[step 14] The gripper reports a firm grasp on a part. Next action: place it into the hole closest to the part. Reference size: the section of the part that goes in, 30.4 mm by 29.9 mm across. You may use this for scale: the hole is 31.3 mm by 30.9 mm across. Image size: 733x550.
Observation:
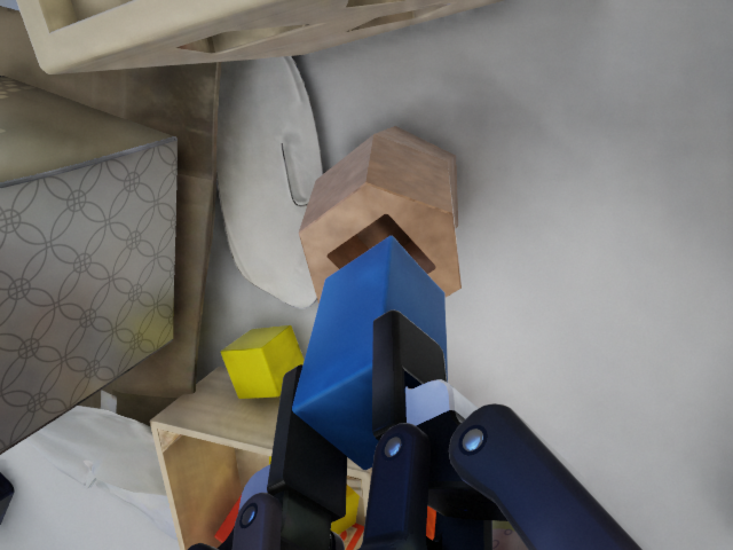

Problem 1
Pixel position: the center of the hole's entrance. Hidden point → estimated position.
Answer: (381, 261)

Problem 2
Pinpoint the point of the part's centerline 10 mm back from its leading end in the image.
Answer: (383, 304)

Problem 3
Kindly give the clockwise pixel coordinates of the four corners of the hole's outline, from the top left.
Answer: (325, 255), (386, 212), (437, 268), (377, 306)

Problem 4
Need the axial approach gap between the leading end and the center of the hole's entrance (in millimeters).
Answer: 28

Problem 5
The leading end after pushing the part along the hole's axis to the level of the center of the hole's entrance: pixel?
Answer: (388, 242)

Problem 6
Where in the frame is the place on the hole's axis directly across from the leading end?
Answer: (377, 306)

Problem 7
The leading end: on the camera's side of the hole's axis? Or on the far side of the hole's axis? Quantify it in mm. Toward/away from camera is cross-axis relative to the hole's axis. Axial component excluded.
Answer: 9 mm to the camera's side

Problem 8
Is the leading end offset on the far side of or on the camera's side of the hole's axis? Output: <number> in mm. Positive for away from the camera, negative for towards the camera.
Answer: -9

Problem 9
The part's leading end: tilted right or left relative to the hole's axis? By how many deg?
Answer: 1° right

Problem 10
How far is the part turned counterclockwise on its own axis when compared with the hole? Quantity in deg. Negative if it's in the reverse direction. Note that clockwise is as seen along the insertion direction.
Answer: 0

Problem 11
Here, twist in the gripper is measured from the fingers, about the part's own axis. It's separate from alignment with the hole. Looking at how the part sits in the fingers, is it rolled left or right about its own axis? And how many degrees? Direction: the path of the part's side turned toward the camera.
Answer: 0°

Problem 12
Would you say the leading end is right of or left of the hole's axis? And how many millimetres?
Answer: 2 mm right

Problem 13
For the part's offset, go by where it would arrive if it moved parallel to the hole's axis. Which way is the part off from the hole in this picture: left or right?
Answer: right
